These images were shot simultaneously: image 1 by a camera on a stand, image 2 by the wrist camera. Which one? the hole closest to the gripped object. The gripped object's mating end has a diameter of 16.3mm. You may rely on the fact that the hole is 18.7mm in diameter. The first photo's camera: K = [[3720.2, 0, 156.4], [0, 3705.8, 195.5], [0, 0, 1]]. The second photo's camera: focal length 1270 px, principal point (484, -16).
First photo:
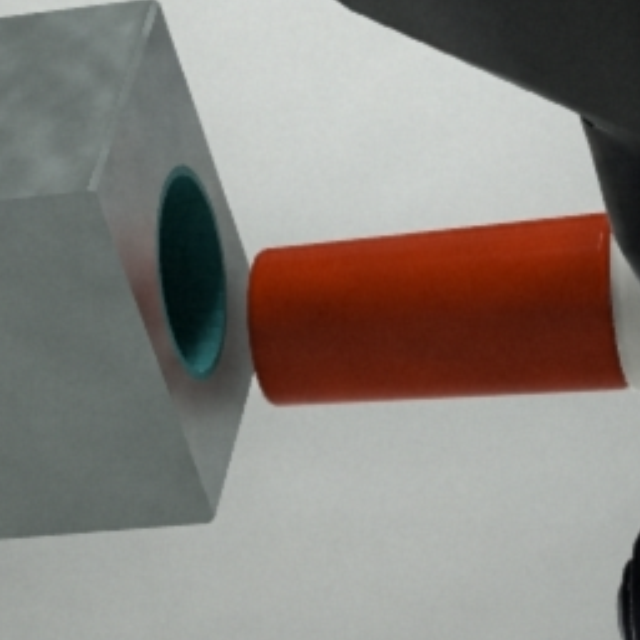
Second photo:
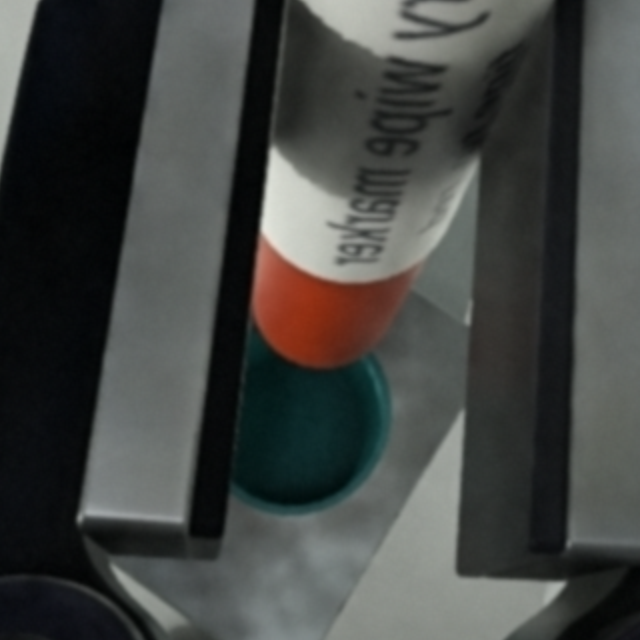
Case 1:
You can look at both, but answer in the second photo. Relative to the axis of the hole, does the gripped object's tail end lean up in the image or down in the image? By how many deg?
3.5° up
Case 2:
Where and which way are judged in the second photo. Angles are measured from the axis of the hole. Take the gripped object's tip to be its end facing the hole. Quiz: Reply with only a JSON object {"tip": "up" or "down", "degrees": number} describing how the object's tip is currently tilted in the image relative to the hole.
{"tip": "down", "degrees": 3.5}
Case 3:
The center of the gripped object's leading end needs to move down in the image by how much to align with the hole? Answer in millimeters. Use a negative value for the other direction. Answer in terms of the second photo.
+12
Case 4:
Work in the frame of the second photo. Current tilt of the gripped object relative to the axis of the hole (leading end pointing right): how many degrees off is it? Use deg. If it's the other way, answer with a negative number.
+0.2
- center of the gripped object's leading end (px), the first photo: (265, 328)
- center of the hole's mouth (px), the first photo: (192, 272)
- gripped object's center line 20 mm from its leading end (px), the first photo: (468, 312)
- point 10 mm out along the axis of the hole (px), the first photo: (293, 262)
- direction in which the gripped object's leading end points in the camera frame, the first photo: [-0.96, 0.09, 0.27]
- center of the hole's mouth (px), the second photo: (296, 411)
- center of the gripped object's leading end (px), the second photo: (324, 297)
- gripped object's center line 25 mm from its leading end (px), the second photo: (343, 221)
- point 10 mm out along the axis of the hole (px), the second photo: (301, 398)
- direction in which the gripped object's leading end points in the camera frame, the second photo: [-0.18, 0.49, 0.85]
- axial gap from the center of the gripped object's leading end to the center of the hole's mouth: 3 mm
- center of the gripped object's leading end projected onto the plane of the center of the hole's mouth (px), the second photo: (322, 304)
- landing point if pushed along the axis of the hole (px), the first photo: (231, 331)
